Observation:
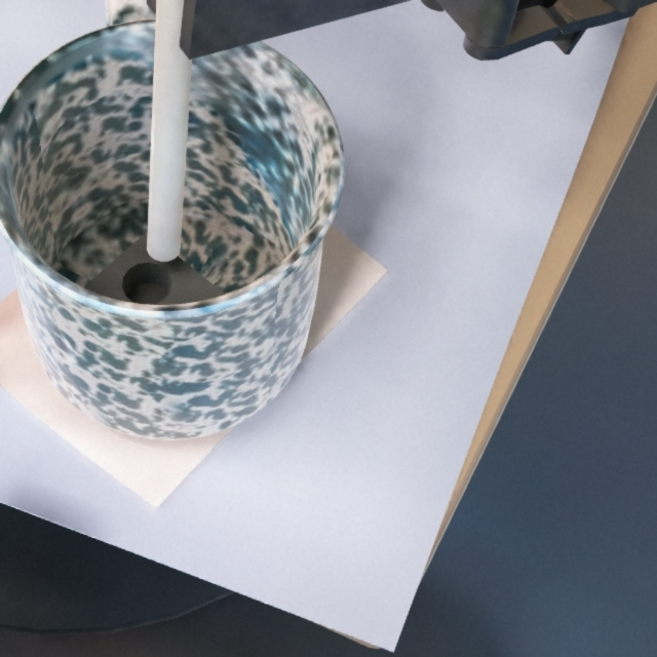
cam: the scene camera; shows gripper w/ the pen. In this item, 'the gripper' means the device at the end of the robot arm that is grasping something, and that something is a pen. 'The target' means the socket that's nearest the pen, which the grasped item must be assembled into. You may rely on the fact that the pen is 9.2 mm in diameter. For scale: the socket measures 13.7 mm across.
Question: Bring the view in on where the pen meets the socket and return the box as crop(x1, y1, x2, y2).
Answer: crop(70, 170, 250, 350)
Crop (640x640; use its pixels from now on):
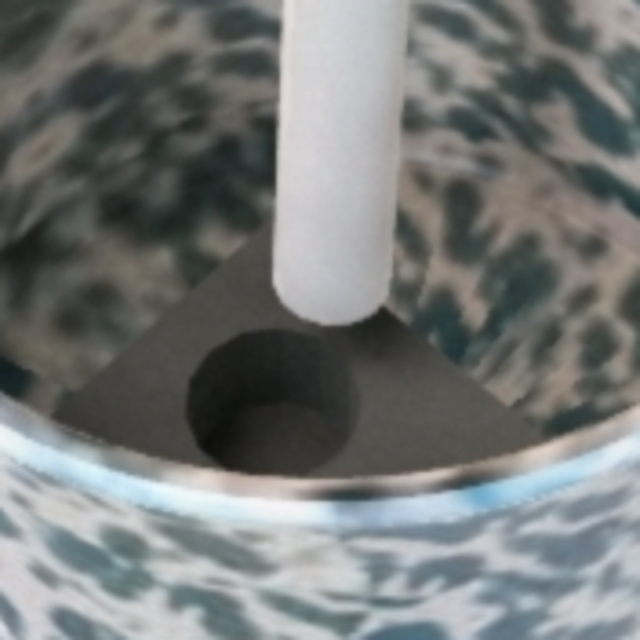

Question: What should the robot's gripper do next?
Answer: Tilt the pen's back end 3° left and 6° closer to the camera, pivoting on its leading end. Shift the pen 0.49 cm left and 0.66 cm closer to the camera. Then push it straight in.

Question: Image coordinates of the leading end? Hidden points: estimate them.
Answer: (331, 293)

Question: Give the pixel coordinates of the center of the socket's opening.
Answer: (272, 403)

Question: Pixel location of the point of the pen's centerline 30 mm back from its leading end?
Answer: (343, 45)

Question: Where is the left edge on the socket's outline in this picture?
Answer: (184, 407)

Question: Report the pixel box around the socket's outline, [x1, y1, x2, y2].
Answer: [185, 328, 360, 479]

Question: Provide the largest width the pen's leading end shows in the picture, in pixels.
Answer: 107 px

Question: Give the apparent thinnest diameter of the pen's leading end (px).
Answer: 85 px

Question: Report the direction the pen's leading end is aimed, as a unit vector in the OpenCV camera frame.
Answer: [-0.10, 0.57, 0.81]

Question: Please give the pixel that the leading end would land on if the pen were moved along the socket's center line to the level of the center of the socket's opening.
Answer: (332, 327)

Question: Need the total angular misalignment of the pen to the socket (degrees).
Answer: 7°
